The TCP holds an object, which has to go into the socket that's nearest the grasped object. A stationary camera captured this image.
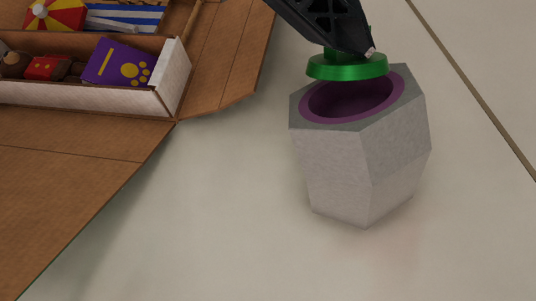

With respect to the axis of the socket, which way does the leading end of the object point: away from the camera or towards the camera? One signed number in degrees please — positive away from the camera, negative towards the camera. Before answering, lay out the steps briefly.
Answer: Leading end at [346, 71]
10 mm back along its center line: [346, 51]
If it were straight, that would be at [342, 53]
The difference has a component of 1.5 px away from the camera
At about 0.77 px/mm, that's 1.5 / 0.77 = 1.9 mm
Its rear end leans asin(1.9 / 10) = 11° that way, so its leading end points towards the camera
=> -11
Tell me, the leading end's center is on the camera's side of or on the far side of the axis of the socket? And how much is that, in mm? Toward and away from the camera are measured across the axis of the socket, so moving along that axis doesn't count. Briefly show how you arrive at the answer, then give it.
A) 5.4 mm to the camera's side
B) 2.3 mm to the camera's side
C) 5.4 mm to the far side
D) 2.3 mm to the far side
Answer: Leading end at [346, 71], socket at [349, 94]
Gap along the axis ≈ 9.7 mm
Pushed straight in, it lands at [350, 88]
Its miss has a component of 4.9 px away from the camera
Scale that way ≈ 0.9 px/mm
Offset = 4.9 / 0.9 = 5.4 mm
=> C
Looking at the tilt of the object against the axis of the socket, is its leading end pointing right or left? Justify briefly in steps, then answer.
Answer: Leading end at [346, 71]
10 mm back along its center line: [346, 51]
If it were straight, that would be at [342, 53]
The difference has a component of 4.8 px right
At about 2.09 px/mm, that's 4.8 / 2.09 = 2.3 mm
Its rear end leans asin(2.3 / 10) = 13° that way, so its leading end points left
=> left
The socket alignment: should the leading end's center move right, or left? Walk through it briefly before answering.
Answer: Leading end at [346, 71], socket at [349, 94]
Gap along the axis ≈ 9.7 mm
Pushed straight in, it lands at [350, 88]
Its miss has a component of 3.0 px right
Scale that way ≈ 2.01 px/mm
Offset = 3.0 / 2.01 = 1.5 mm
=> left
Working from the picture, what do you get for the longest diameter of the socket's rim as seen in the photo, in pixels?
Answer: 88
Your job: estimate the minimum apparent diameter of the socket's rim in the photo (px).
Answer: 40
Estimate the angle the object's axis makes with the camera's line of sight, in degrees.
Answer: 77
